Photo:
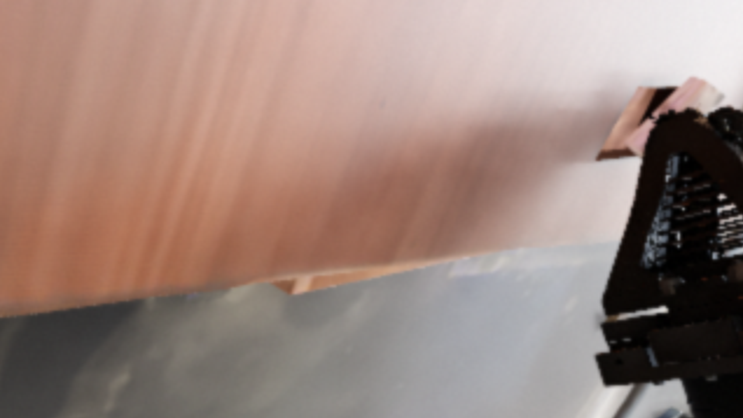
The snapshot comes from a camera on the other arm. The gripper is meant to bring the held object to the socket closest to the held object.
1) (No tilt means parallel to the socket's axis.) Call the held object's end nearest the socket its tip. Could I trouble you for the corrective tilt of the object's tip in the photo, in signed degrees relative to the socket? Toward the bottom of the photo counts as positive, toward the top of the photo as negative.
+7°
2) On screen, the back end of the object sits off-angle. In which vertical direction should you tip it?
Up
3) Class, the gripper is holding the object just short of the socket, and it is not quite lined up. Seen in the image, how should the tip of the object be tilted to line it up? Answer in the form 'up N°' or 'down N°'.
down 7°
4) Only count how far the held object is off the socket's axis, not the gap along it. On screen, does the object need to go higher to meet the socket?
No
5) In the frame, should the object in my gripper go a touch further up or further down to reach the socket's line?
down
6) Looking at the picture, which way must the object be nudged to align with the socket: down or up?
Down
